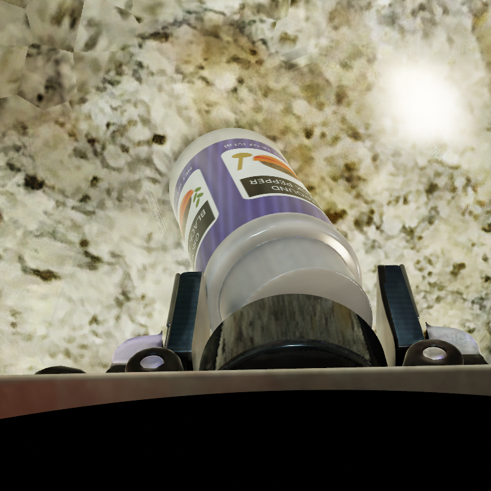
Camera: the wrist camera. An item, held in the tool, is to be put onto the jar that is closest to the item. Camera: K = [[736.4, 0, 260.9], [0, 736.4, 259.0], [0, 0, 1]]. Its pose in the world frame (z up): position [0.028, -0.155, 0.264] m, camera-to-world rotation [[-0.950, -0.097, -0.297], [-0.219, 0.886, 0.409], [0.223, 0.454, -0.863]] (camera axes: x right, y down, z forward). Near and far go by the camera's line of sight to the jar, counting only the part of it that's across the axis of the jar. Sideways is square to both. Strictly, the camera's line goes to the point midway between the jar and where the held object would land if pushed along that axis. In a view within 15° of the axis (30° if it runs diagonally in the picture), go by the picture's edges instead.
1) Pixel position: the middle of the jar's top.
(303, 332)
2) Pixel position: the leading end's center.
(292, 376)
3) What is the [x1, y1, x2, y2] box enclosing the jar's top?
[231, 268, 372, 392]
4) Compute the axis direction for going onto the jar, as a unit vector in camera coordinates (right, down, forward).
[-0.22, -0.45, 0.86]
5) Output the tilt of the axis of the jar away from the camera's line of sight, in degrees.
37
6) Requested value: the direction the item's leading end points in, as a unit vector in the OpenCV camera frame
[0.00, -0.41, 0.91]
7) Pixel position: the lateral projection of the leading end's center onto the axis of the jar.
(325, 376)
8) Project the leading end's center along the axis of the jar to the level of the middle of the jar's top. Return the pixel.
(273, 332)
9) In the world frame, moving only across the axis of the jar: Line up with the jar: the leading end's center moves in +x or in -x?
-x
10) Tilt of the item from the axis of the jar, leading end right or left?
right
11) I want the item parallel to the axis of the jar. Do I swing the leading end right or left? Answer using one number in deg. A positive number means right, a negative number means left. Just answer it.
-11
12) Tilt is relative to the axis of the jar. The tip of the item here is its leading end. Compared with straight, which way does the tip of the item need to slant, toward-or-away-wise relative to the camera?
Toward the camera
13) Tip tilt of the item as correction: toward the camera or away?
As correction, the tip should be tilted 8° toward the camera.
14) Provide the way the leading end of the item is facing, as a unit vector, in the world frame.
[-0.23, 0.01, -0.97]
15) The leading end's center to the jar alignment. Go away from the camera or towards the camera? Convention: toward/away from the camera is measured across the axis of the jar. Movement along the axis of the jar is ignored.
away
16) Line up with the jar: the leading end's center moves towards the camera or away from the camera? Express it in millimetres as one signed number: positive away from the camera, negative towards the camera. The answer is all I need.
4
